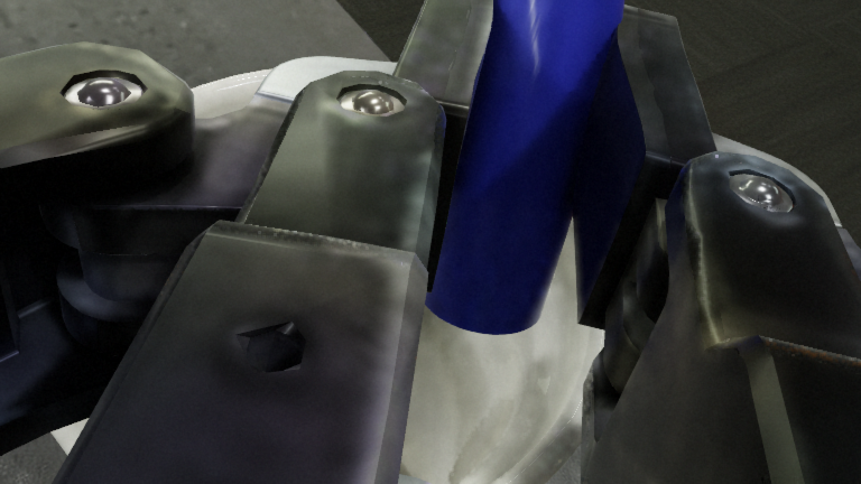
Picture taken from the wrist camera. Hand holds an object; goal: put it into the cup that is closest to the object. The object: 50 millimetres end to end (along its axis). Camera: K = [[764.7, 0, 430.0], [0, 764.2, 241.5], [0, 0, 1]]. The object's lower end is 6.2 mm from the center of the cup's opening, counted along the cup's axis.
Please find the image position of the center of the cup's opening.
[336, 253]
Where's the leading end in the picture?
[480, 300]
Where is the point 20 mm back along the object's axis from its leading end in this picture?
[515, 171]
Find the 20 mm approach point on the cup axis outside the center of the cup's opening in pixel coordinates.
[340, 163]
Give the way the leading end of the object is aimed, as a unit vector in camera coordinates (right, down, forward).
[-0.20, 0.88, 0.44]
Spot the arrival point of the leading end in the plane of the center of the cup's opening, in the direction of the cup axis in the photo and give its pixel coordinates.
[473, 324]
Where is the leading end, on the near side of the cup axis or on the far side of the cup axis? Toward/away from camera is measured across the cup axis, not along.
Near side
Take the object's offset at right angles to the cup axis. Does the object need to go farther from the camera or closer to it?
Farther from the camera, by 9 mm.
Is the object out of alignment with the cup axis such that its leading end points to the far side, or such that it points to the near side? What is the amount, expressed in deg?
Near side, 25°
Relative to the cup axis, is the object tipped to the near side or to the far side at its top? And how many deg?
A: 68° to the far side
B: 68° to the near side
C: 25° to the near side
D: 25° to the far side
D
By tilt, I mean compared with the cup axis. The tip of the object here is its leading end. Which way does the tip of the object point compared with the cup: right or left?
Left
